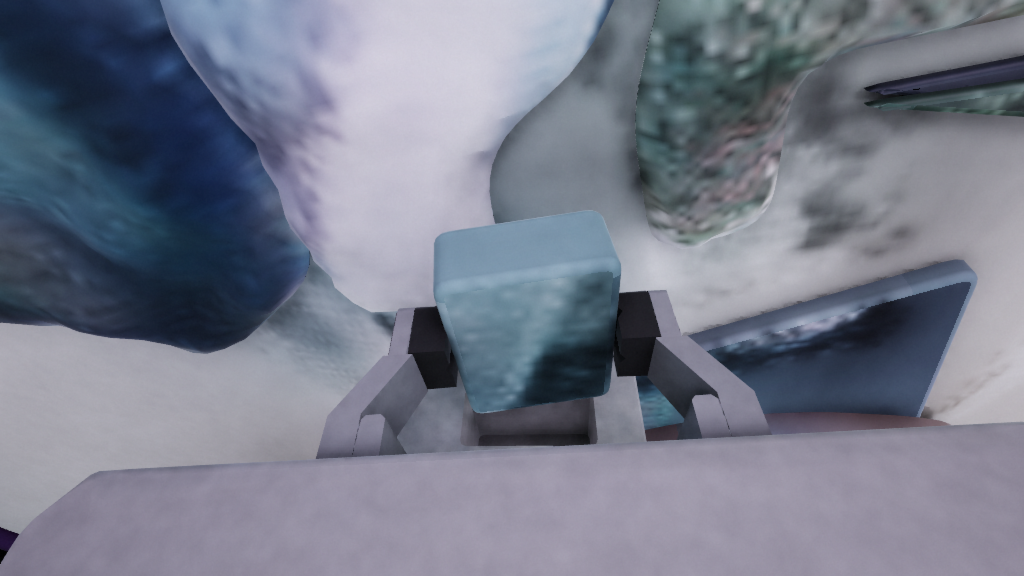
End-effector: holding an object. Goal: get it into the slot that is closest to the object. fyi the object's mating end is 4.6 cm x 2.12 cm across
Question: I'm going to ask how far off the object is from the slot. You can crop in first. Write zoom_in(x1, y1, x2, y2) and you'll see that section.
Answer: zoom_in(390, 190, 680, 480)
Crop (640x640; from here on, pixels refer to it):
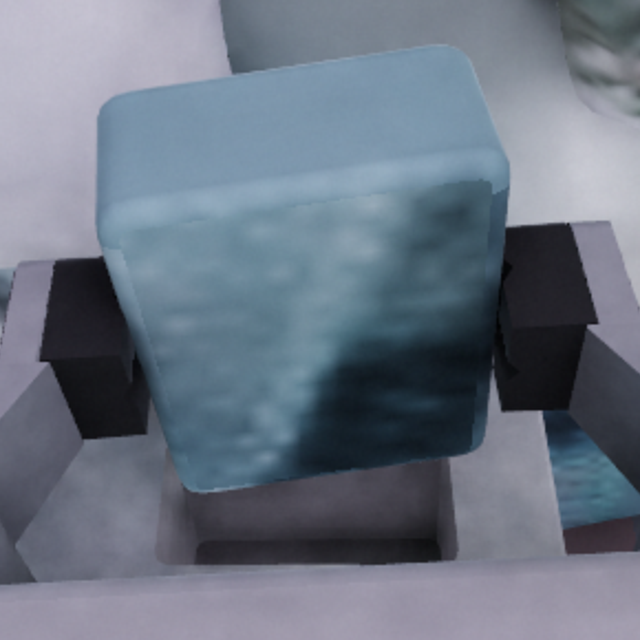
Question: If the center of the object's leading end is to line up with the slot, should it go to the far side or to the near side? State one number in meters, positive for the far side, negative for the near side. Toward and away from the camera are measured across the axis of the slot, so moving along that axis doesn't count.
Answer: -0.0045
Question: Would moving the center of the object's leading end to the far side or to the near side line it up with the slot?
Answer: near side
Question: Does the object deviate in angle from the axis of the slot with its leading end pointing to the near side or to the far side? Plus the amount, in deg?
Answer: far side, 1°
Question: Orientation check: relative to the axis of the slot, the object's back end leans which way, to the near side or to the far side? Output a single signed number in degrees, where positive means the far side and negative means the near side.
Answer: -1
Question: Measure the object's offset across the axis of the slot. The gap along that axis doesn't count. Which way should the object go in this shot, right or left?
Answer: It should go left.
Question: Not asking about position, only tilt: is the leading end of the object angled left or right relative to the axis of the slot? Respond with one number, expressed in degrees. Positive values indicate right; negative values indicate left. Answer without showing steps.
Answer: 1
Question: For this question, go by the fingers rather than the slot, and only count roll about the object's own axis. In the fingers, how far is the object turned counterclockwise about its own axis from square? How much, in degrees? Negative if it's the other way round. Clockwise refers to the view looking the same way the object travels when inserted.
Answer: 5
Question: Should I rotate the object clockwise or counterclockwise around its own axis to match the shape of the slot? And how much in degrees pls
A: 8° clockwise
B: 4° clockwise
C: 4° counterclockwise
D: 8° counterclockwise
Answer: A
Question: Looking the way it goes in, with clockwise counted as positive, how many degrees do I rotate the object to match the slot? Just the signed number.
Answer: +8
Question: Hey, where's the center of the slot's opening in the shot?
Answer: (304, 497)
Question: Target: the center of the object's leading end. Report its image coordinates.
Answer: (324, 419)
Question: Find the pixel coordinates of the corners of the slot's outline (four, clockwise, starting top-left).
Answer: (167, 438), (447, 433), (459, 563), (152, 565)
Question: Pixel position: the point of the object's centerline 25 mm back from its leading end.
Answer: (311, 322)
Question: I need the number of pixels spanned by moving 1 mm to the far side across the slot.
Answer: 5.6
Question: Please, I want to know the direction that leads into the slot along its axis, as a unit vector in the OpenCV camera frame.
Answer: [0.09, 0.69, 0.72]
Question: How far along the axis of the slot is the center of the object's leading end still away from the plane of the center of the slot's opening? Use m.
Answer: 0.0153 m
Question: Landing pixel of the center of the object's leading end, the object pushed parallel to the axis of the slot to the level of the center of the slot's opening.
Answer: (329, 470)
